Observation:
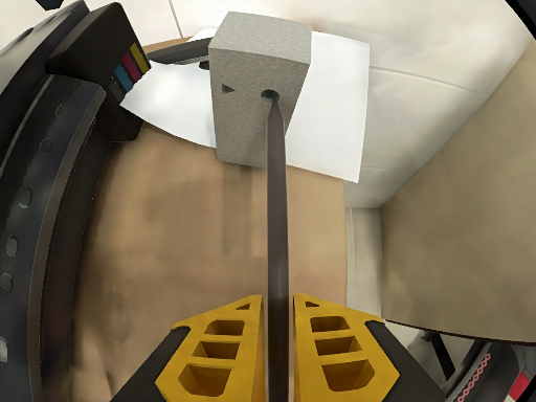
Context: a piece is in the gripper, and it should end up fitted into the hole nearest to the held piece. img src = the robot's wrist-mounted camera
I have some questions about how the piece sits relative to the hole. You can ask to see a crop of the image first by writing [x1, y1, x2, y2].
[220, 60, 330, 170]
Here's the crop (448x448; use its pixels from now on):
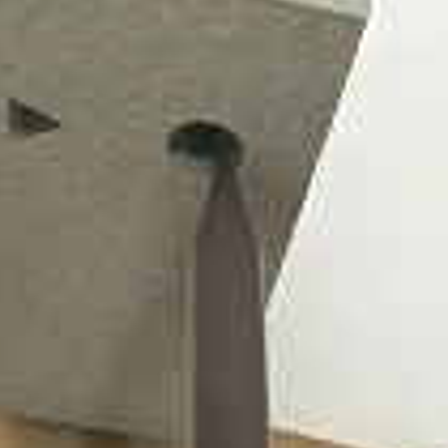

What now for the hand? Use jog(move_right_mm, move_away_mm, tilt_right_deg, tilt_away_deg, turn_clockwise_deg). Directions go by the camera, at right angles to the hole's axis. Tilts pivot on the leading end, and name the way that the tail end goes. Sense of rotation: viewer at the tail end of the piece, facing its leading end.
jog(-2.4, -0.2, -8, -3, 0)

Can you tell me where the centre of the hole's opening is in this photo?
(205,149)

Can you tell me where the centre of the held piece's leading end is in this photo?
(223,154)

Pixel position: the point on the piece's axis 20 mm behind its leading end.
(227,286)

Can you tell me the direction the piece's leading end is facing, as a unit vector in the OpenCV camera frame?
[-0.01, -0.96, 0.29]

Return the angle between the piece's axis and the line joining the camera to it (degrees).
49.1

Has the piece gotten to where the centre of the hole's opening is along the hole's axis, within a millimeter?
yes

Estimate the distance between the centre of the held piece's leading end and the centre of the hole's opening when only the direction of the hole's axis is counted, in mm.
0

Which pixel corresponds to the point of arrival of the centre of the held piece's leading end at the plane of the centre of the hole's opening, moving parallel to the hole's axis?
(223,153)
